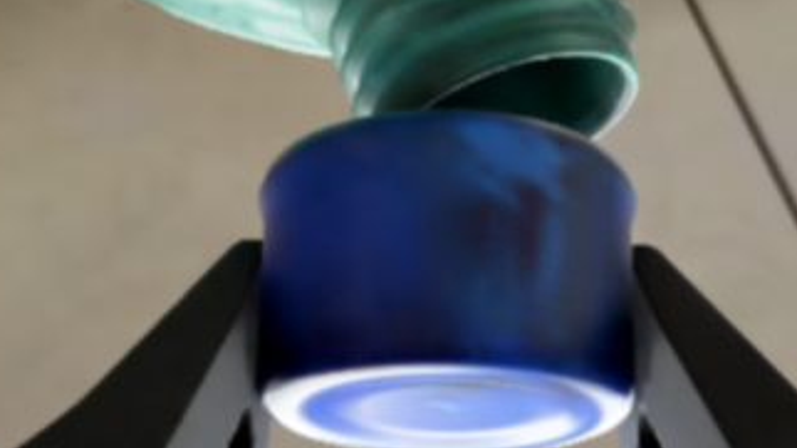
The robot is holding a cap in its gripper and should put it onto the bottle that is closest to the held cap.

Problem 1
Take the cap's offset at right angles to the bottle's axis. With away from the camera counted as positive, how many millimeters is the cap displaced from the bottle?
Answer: -5.5 mm

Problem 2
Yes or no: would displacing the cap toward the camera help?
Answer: No

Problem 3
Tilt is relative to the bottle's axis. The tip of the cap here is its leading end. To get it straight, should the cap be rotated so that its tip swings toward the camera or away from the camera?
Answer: Toward the camera

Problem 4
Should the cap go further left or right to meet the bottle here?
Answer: right

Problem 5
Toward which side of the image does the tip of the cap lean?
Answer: Right

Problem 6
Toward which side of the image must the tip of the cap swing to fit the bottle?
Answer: Left
